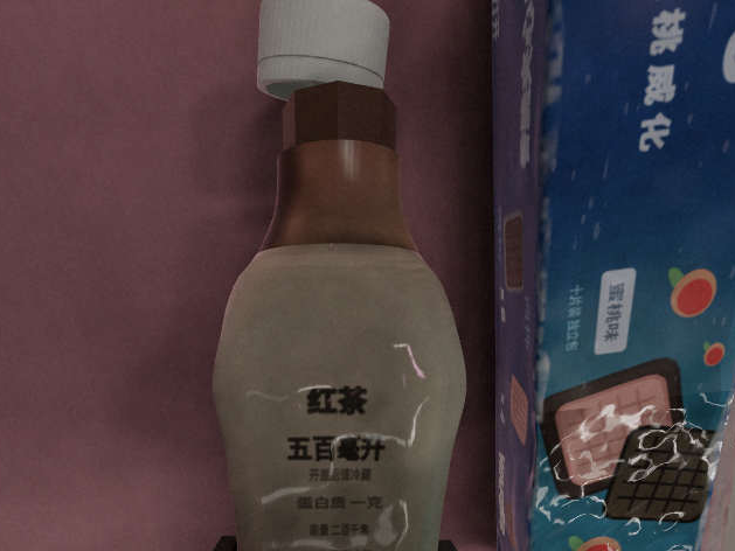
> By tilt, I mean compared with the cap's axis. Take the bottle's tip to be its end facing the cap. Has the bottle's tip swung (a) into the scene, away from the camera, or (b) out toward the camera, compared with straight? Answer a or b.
a

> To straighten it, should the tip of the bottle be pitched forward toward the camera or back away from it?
The tip should be pitched forward toward the camera.

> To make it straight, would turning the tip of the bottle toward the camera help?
Yes

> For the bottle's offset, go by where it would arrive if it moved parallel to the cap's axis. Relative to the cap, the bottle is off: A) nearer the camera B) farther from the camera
A

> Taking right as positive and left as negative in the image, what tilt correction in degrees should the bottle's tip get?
5°

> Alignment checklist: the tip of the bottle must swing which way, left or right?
right

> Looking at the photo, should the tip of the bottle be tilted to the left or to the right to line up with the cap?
To the right.

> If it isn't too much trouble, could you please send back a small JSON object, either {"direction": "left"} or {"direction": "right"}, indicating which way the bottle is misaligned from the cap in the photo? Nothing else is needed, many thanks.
{"direction": "right"}

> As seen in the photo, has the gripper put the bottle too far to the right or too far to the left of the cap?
It has put it too far to the right.
